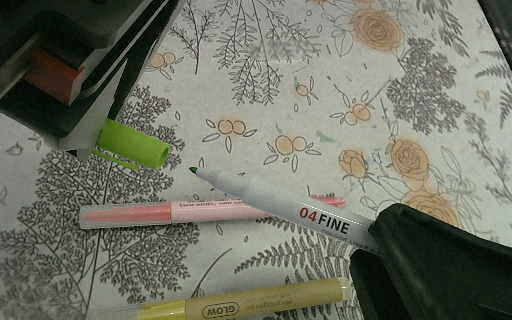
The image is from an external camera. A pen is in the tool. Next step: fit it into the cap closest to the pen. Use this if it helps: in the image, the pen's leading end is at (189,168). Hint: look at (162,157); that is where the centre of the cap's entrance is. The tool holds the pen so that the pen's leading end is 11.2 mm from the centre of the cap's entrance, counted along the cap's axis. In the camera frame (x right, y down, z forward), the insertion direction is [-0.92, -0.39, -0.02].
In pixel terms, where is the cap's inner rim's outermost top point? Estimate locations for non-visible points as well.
(167,147)
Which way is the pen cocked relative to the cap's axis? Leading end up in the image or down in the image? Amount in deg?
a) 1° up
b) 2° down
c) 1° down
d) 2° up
b
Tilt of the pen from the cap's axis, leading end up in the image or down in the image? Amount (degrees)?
Down, 2°
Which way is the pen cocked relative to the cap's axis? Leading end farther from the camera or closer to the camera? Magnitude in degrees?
Farther, 13°
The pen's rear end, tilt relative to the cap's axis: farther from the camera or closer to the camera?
Closer
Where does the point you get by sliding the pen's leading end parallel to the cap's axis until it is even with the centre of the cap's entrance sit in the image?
(161,156)
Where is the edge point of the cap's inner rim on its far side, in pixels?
(165,158)
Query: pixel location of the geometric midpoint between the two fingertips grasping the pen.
(359,250)
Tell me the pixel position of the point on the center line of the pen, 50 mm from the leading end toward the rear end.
(319,216)
